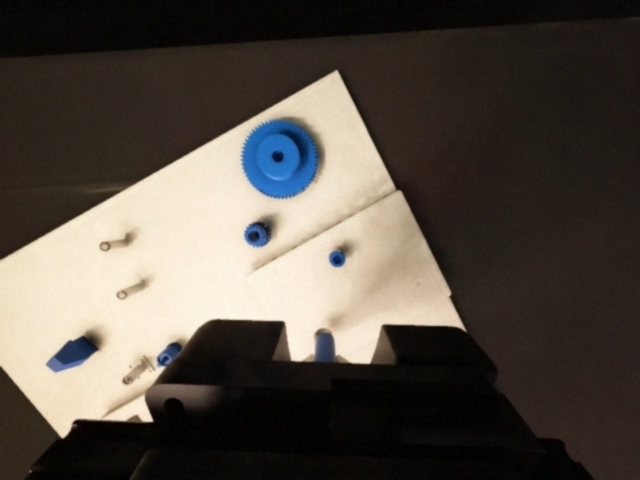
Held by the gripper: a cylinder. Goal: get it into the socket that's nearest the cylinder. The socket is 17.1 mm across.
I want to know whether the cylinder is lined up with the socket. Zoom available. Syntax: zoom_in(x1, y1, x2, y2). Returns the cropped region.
zoom_in(270, 280, 370, 380)
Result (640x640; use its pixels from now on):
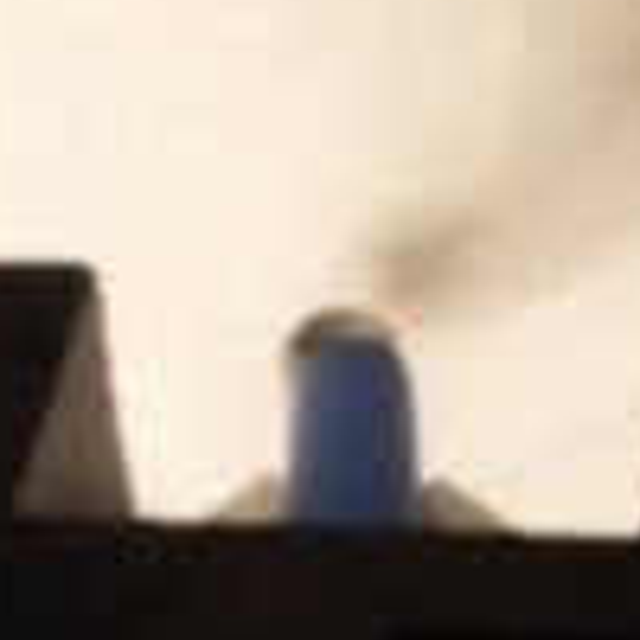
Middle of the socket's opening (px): x=343, y=366
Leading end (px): x=352, y=393
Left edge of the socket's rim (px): x=281, y=375
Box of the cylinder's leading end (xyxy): [290, 334, 414, 451]
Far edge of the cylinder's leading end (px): x=359, y=450
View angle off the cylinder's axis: 32 degrees
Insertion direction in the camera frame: [-0.06, -0.11, 0.99]
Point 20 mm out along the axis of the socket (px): x=355, y=457
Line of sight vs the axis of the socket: 31 degrees
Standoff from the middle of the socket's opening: 14.3 mm
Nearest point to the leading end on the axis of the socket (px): x=351, y=429
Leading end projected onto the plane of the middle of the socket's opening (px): x=344, y=332
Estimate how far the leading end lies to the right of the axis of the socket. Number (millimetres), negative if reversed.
0.7
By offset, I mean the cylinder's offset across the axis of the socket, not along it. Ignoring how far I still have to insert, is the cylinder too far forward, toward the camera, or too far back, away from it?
It's too far forward.
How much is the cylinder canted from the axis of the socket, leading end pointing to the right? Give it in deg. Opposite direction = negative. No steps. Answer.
4
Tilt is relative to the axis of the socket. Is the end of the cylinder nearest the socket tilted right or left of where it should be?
right
